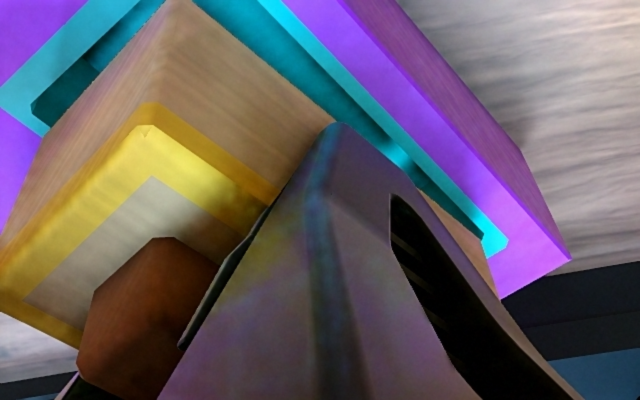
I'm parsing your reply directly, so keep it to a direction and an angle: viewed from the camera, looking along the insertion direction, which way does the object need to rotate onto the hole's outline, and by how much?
clockwise 5°
